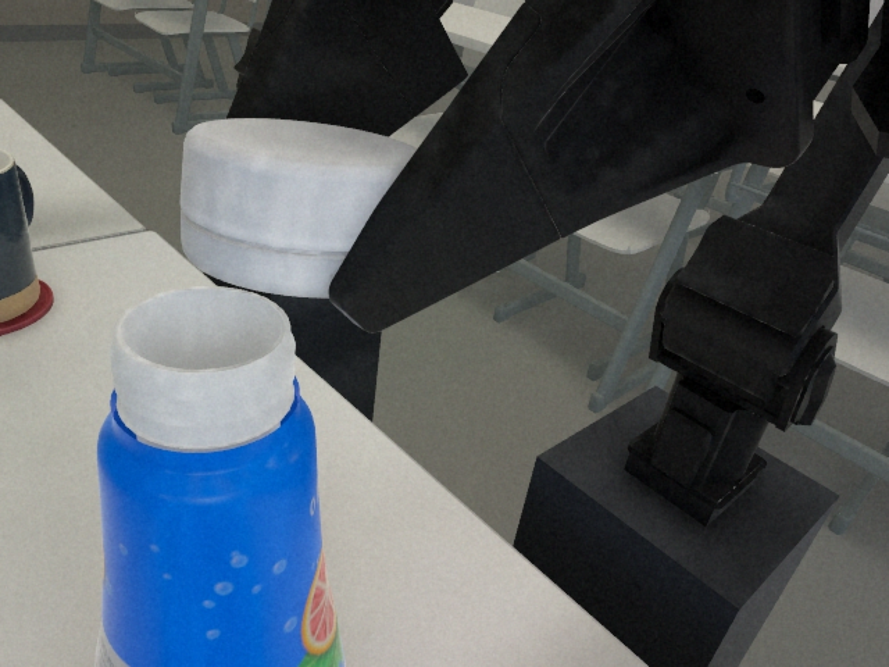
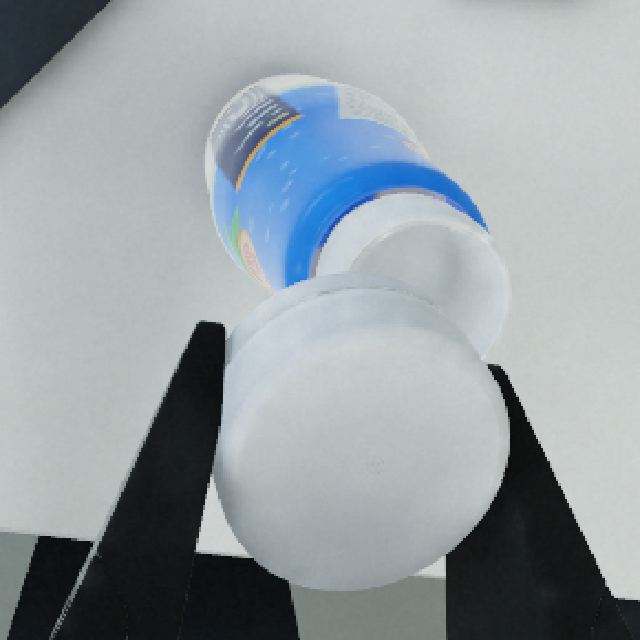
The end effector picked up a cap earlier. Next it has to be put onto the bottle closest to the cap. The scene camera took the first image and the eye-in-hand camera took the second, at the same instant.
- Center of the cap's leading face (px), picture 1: (305, 255)
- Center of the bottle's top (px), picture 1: (204, 326)
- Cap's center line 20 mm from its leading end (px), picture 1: (313, 140)
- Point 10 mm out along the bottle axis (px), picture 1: (202, 281)
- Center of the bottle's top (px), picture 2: (425, 304)
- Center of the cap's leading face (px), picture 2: (339, 394)
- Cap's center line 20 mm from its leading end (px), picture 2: (373, 469)
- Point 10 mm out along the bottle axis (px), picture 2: (441, 321)
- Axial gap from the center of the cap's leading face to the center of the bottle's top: 20 mm
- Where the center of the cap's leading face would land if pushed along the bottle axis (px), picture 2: (319, 350)
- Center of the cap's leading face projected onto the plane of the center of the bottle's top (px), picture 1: (302, 349)
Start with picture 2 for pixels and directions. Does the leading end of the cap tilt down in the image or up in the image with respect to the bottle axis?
Up
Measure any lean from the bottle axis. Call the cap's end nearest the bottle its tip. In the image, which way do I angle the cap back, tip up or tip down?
Tip down
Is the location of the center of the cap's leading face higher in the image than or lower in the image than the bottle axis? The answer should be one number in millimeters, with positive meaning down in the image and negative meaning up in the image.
+7
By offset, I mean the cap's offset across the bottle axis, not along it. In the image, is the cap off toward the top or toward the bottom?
Bottom
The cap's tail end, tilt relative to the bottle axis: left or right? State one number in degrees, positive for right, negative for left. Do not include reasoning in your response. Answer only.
+3
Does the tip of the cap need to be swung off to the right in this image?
Yes.
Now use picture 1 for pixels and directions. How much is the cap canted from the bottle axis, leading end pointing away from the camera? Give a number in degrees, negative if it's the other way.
-7
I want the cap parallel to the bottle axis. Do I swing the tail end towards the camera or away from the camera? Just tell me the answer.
Towards
